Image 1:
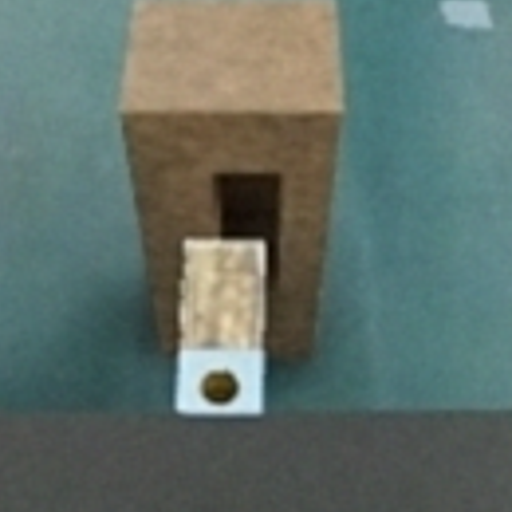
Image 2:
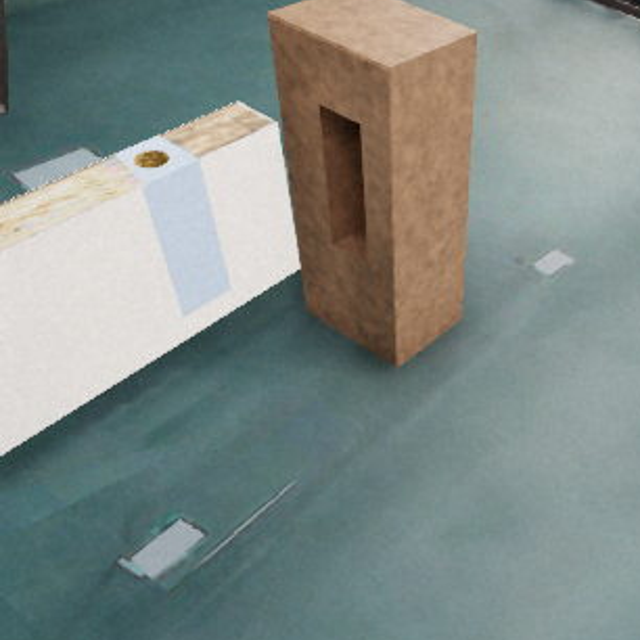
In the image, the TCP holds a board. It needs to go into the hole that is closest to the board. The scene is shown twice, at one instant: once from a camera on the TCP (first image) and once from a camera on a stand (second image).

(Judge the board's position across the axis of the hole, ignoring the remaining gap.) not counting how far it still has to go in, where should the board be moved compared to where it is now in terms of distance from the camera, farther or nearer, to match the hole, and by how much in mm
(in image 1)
farther, 8.4 mm
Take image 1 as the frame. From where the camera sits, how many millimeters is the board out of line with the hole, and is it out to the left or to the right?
5.3 mm, to the left
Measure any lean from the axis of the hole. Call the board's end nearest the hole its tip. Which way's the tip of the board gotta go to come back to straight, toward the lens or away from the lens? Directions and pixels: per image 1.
Away
